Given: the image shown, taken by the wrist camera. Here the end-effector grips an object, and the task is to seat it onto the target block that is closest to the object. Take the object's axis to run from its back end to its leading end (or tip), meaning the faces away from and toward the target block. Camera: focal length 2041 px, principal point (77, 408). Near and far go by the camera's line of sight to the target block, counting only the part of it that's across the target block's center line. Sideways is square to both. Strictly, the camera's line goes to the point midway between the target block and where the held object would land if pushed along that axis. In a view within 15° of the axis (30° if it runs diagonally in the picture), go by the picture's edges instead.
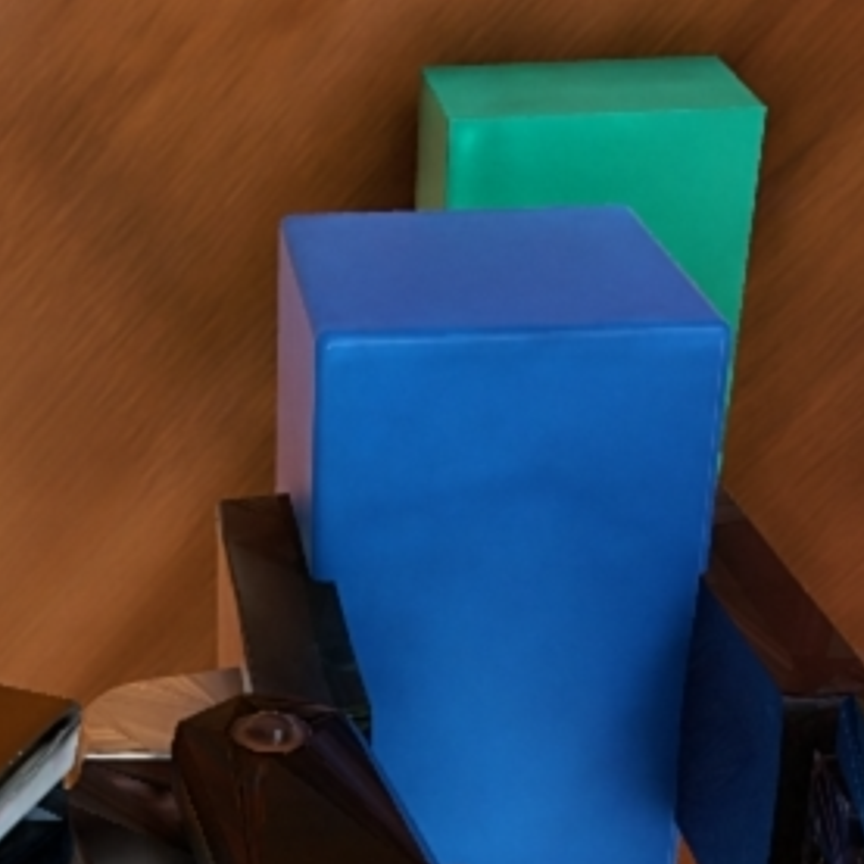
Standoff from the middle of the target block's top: 18 mm
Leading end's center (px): (439, 534)

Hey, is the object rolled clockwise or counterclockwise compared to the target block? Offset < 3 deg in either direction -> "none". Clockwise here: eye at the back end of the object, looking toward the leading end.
none
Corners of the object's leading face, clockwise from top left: (278, 210), (631, 201), (581, 819), (270, 827)
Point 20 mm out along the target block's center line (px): (636, 525)
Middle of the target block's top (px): (581, 416)
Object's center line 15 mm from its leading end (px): (471, 614)

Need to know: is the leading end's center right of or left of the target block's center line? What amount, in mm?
Left, 16 mm

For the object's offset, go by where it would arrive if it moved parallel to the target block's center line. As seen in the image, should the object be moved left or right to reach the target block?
Right
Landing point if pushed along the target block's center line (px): (406, 436)
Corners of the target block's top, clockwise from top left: (447, 118), (769, 104), (696, 673), (418, 685)
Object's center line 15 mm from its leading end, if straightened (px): (472, 630)
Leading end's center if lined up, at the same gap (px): (629, 512)

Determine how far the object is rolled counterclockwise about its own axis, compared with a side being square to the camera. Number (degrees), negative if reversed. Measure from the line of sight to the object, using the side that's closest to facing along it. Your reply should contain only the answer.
-22

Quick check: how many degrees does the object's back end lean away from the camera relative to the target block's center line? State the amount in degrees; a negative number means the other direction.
-6

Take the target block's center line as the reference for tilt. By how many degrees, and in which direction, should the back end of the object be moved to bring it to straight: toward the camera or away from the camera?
6°, away from the camera
